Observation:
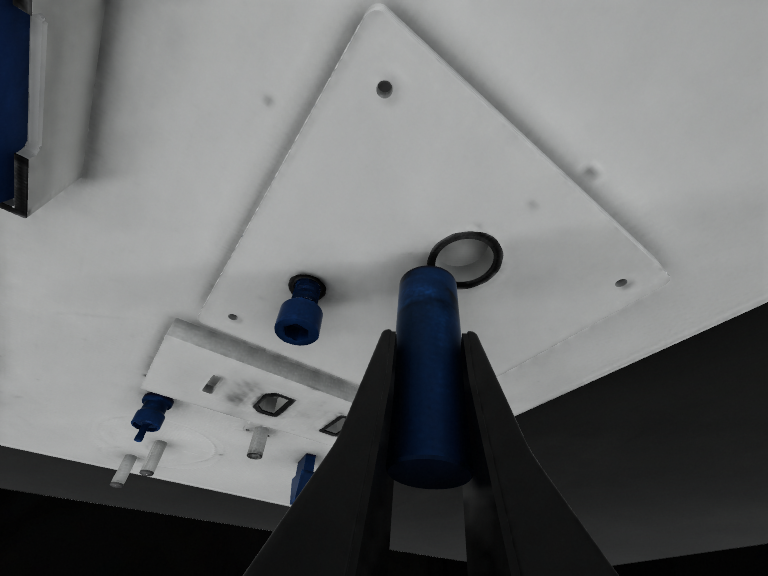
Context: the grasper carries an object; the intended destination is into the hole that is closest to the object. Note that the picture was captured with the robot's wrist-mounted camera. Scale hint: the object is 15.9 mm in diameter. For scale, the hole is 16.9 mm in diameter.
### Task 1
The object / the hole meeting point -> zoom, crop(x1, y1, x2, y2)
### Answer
crop(220, 150, 590, 520)
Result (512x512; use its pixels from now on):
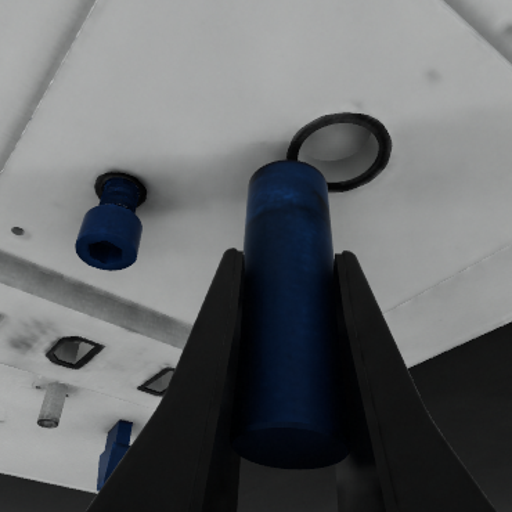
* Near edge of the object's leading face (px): [281, 158]
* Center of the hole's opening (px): [338, 155]
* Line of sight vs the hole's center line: 41 degrees
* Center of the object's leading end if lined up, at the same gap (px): [344, 183]
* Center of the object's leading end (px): [287, 188]
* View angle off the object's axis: 43 degrees
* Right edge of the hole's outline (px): [379, 149]
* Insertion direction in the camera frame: [0.03, -0.70, 0.72]

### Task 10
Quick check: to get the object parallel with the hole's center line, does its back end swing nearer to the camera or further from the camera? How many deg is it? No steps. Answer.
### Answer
1 degree further
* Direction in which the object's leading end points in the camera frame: [0.08, -0.69, 0.72]
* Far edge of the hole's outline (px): [341, 184]

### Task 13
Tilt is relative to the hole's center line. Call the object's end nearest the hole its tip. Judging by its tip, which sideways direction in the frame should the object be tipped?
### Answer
Left

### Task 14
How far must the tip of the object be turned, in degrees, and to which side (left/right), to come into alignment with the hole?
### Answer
3 degrees, left
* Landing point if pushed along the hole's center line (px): [284, 160]
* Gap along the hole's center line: 8.7 mm
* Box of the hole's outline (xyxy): [298, 123, 379, 184]
